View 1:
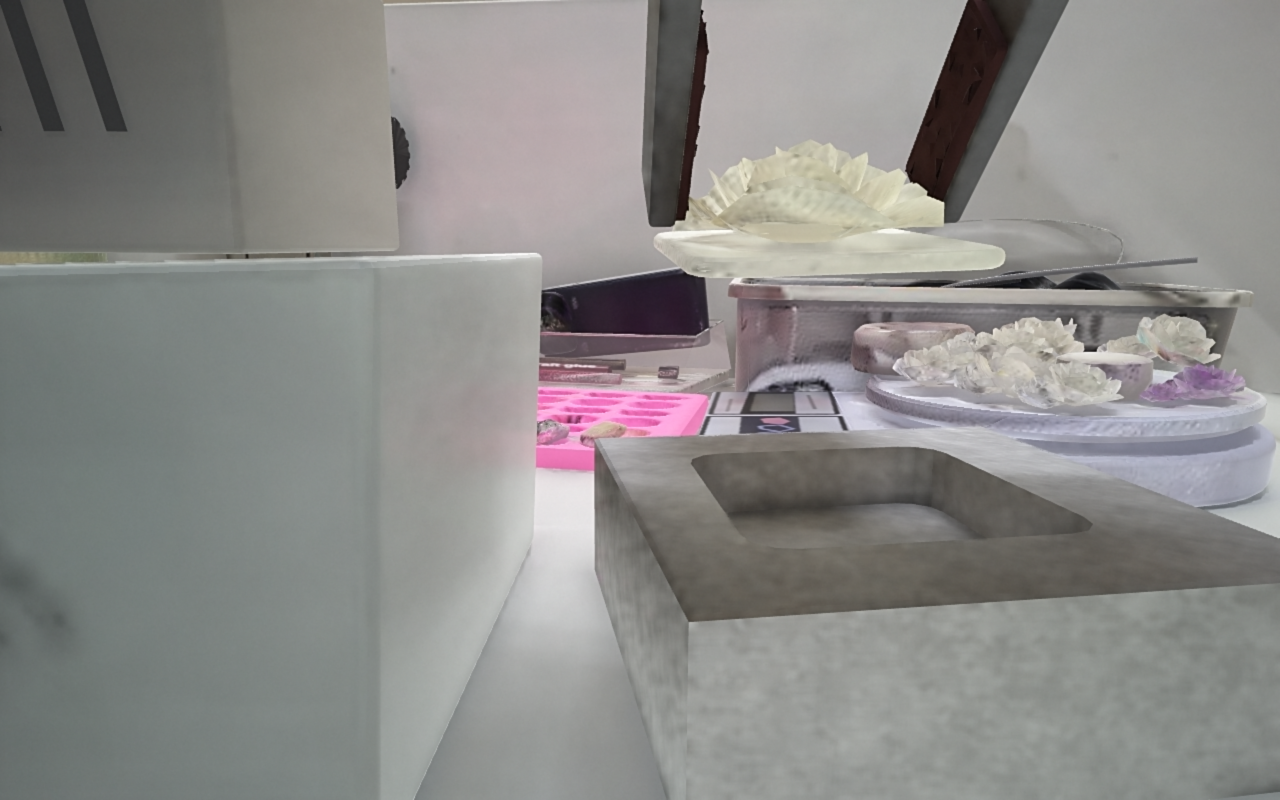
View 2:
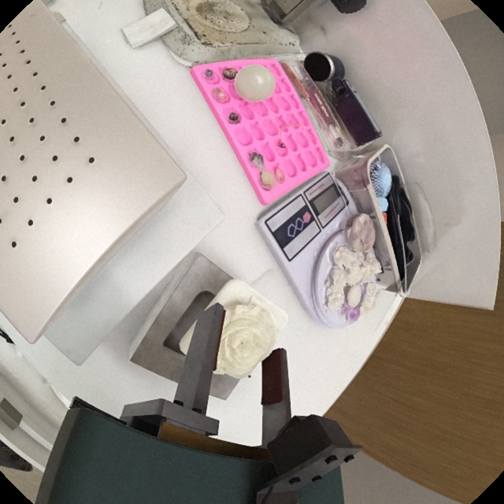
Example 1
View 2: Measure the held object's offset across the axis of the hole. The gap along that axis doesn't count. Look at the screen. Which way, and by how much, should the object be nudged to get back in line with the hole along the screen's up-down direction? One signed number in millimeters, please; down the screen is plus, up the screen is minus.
+19.0 mm
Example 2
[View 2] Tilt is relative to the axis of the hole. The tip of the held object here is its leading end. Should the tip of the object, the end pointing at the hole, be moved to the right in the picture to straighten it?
No
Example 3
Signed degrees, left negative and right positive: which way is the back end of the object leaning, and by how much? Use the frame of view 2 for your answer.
-4.5°
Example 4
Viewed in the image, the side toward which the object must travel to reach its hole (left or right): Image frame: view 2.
Left
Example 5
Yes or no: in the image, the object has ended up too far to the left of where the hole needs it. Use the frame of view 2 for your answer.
No
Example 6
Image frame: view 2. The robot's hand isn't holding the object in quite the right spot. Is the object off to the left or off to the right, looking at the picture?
It's off to the right.
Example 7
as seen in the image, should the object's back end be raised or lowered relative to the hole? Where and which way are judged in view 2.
it should be raised.
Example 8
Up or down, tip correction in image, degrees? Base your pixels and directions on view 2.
Down 2.8°
